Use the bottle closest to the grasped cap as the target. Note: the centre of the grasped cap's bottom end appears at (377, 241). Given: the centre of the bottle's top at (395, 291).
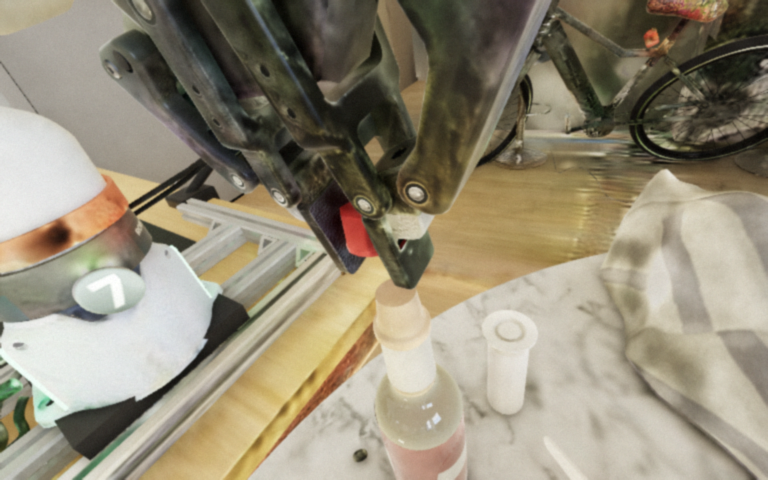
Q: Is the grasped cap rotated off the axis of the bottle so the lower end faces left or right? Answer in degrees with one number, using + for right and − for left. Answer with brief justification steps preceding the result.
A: Lower end at (377, 241)
10 mm back along its center line: (373, 217)
If it were straight, that would be at (372, 219)
The difference has a component of 1.0 px right
At about 2.72 px/mm, that's 1.0 / 2.72 = 0.4 mm
Its top leans asin(0.4 / 10) = 2° that way, so its lower end points left
Final answer: -2
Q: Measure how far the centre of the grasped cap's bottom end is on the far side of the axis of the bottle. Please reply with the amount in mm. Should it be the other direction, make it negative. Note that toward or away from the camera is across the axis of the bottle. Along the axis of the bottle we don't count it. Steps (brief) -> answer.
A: Lower end at (377, 241), bottle at (395, 291)
Gap along the axis ≈ 26.3 mm
Pushed straight on, it lands at (388, 291)
Its miss has a component of 1.5 px away from the camera
Scale that way ≈ 1.63 px/mm
Offset = 1.5 / 1.63 = 0.9 mm
Final answer: 0.9
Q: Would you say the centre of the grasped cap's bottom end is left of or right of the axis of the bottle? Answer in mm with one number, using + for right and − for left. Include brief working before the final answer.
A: Lower end at (377, 241), bottle at (395, 291)
Gap along the axis ≈ 26.3 mm
Pushed straight on, it lands at (388, 291)
Its miss has a component of 6.6 px left
Scale that way ≈ 2.36 px/mm
Offset = 6.6 / 2.36 = 2.8 mm
Final answer: -2.8
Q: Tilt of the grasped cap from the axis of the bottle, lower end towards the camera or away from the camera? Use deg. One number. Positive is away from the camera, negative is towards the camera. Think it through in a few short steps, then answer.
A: If it were straight, the grasped cap would be seen about 55° from end-on
It's seen about 65° from end-on
Its top leans 65 - 55 = 10° away from the camera, so its lower end points towards the camera
Final answer: -10
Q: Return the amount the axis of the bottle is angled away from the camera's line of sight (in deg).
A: 47°
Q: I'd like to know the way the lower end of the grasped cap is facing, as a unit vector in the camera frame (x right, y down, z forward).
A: [0.15, 0.89, 0.43]
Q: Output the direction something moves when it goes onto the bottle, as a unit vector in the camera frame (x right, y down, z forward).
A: [0.17, 0.81, 0.57]
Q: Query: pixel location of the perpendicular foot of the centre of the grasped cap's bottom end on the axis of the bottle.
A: (385, 241)
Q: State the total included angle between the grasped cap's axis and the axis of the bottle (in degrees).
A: 9°
